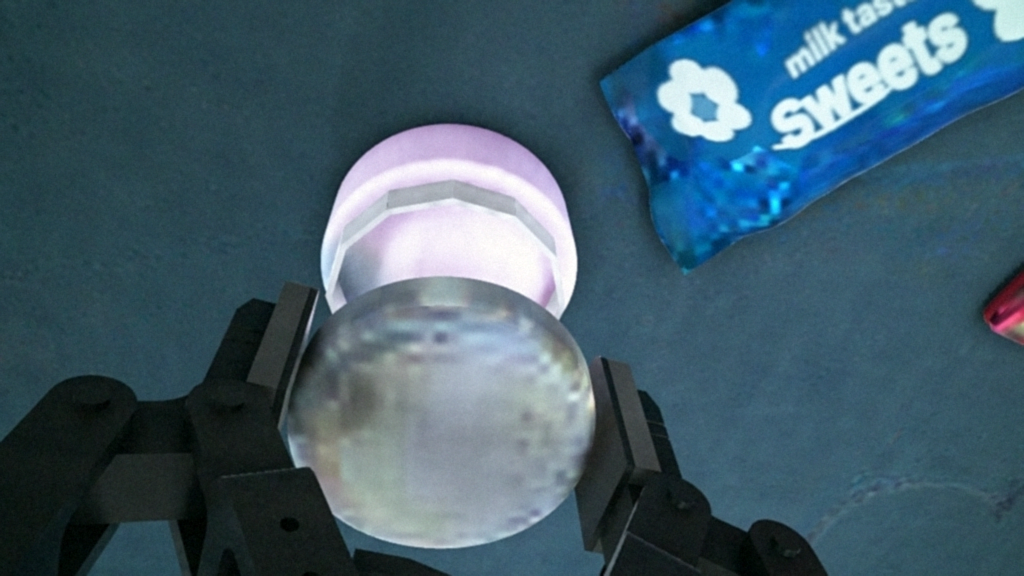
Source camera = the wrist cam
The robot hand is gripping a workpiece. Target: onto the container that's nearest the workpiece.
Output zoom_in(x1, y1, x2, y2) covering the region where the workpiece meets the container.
zoom_in(180, 106, 650, 576)
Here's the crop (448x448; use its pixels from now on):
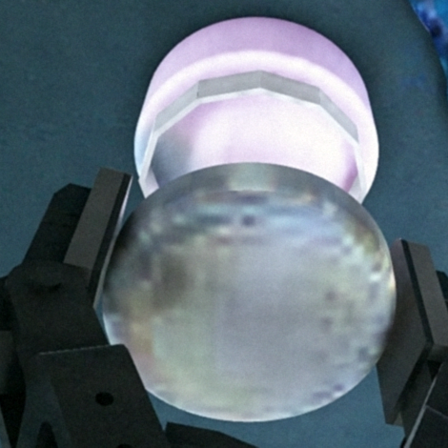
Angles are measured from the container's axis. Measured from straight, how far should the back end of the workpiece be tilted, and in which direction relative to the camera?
7°, away from the camera
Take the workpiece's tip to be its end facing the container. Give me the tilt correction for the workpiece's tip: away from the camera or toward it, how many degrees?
Toward the camera, 7°
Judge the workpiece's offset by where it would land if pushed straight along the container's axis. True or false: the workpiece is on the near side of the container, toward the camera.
False
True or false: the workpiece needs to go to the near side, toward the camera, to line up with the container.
True
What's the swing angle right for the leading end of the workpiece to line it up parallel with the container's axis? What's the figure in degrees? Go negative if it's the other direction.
0
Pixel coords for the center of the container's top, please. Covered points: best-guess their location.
(254, 186)
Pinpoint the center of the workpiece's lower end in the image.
(251, 285)
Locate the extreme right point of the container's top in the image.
(366, 190)
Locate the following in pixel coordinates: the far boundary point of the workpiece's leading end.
(247, 391)
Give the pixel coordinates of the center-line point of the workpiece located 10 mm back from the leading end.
(250, 316)
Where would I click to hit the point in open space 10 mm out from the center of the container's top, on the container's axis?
(253, 213)
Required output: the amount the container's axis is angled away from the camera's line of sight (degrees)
38°
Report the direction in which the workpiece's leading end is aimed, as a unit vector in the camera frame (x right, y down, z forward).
[-0.05, -0.50, 0.87]
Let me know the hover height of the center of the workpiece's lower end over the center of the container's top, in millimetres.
30.4 mm
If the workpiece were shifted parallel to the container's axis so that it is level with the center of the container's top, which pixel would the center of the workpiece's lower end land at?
(254, 196)
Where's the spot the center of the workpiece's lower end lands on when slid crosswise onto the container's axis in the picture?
(251, 275)
